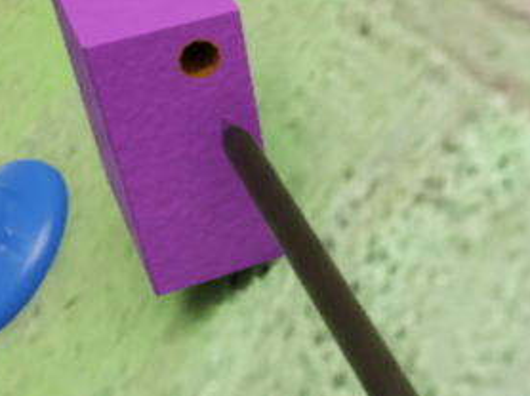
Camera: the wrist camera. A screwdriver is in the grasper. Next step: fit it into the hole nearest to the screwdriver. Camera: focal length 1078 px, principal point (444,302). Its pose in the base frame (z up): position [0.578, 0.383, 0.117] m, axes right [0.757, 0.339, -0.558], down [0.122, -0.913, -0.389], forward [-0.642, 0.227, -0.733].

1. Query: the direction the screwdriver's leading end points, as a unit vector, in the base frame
[-0.83, 0.55, -0.01]
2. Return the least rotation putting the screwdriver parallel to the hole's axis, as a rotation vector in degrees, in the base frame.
[0, 1, -1]
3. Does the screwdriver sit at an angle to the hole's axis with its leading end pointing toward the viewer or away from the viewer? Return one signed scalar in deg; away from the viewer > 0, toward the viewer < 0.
+1
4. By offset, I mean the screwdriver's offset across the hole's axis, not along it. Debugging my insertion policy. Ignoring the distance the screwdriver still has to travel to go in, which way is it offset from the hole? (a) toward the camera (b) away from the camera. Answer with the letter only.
b
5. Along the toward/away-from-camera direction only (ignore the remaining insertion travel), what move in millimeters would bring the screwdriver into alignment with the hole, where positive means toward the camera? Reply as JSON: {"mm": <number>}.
{"mm": 8.1}
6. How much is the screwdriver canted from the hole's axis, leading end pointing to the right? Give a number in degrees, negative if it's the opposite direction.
-1
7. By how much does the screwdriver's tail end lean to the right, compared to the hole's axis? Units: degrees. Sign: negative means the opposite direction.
+1
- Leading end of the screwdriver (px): (221,116)
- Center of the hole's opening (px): (199,59)
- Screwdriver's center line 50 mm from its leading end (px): (320,279)
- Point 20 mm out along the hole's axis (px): (233,114)
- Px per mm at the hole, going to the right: 5.6
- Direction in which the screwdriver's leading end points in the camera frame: [-0.44, -0.60, 0.67]
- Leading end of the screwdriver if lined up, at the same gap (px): (210,77)
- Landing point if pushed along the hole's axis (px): (210,97)
